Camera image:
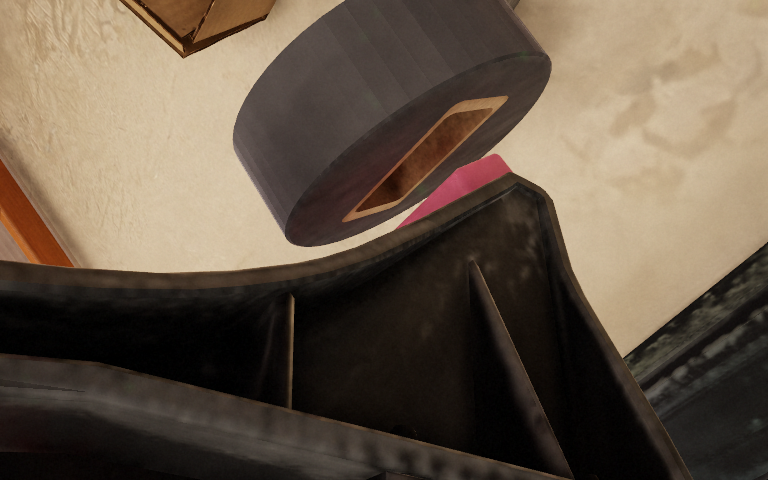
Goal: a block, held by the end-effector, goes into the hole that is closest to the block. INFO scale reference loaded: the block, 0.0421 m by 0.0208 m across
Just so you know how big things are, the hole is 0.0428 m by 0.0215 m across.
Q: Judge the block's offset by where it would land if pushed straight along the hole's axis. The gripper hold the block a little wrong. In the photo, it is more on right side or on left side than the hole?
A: Left side

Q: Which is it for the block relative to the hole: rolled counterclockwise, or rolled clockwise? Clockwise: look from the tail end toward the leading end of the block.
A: Counterclockwise

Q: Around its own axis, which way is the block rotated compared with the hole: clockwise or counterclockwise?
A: Counterclockwise

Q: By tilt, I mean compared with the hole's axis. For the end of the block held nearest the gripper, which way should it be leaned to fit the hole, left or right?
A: left

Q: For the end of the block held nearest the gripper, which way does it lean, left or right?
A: right

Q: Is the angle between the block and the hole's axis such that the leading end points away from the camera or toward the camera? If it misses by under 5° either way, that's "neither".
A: neither

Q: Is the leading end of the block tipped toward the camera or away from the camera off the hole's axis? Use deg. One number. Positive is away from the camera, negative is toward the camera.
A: -3
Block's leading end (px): (429, 205)
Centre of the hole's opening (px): (421, 162)
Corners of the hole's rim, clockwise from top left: (450, 113), (496, 106), (399, 199), (351, 214)
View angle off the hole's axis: 75°
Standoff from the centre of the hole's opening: 11 mm
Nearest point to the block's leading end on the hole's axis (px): (443, 195)
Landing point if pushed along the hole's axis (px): (406, 171)
